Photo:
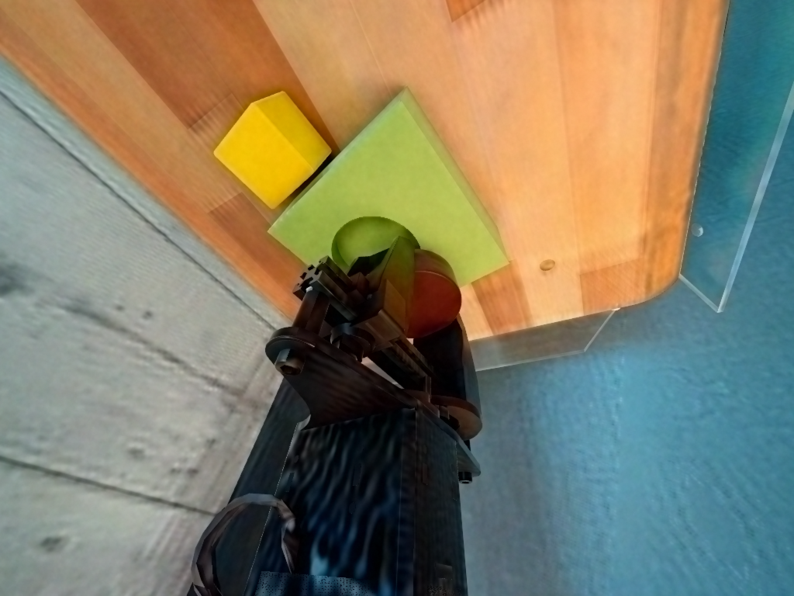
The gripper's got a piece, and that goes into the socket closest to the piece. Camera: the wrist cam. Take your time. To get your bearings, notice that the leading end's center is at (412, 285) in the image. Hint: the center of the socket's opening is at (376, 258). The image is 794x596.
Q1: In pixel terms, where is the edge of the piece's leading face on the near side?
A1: (419, 247)

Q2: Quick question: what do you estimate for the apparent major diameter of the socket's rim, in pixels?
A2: 92 px

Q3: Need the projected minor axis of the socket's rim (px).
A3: 74 px

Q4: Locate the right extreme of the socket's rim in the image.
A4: (421, 265)

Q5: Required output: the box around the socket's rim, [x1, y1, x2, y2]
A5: [331, 216, 421, 292]

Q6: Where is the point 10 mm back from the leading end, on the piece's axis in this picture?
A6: (414, 298)

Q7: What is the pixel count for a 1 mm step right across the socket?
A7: 2.2

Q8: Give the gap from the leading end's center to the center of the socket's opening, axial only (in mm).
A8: 2.8 mm

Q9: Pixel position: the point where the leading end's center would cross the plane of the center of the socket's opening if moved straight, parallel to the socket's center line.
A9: (412, 281)

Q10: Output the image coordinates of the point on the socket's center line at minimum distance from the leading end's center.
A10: (375, 262)

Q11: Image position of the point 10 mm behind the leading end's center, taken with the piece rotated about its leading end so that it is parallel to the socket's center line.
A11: (410, 299)

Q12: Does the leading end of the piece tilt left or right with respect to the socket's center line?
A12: left

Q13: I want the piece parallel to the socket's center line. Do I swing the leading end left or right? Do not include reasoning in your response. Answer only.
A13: right

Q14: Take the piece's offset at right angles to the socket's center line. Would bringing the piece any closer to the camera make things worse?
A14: No
